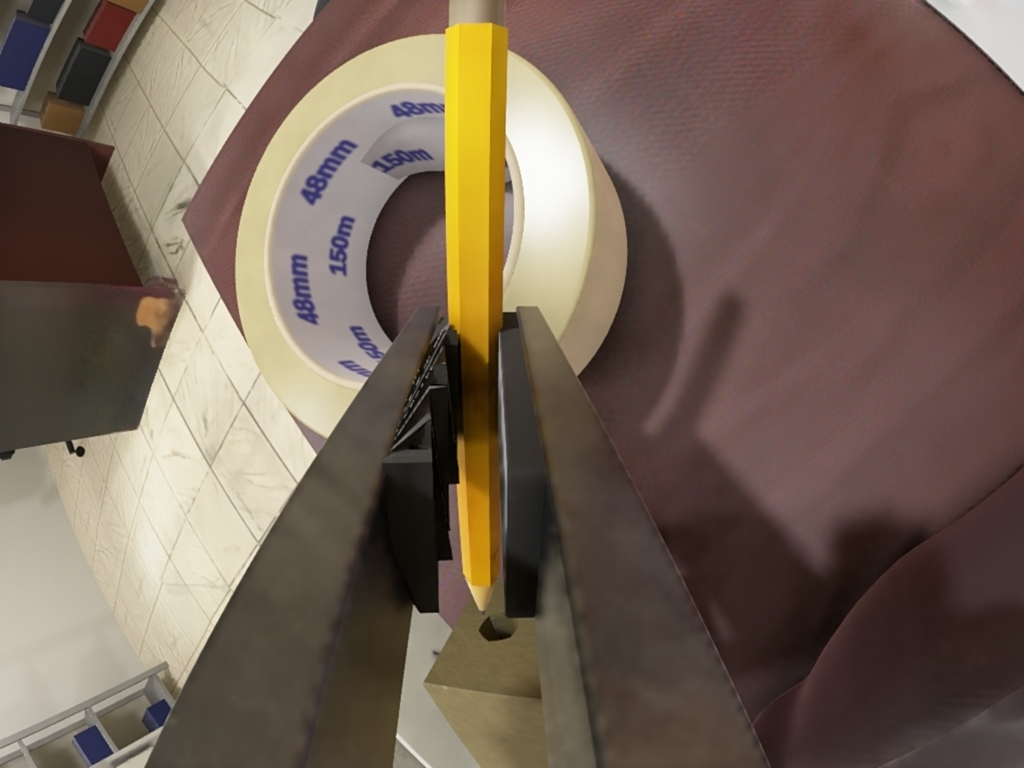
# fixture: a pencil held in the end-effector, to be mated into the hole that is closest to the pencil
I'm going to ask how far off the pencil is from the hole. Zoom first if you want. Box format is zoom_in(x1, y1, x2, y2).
zoom_in(400, 510, 550, 660)
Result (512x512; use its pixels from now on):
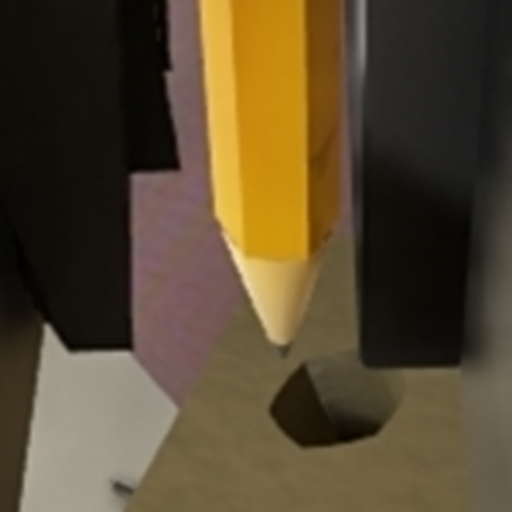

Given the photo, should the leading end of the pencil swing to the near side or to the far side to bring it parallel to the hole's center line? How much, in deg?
Near side, 17°

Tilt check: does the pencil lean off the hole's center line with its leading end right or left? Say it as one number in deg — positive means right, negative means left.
-11

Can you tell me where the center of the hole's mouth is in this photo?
x=338, y=397

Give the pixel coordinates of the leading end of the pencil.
x=283, y=355

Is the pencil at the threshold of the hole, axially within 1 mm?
No

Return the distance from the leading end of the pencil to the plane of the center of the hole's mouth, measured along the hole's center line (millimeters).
5.6 mm

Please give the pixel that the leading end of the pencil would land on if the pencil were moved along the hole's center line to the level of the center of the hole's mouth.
x=305, y=405

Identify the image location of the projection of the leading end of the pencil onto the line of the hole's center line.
x=317, y=347
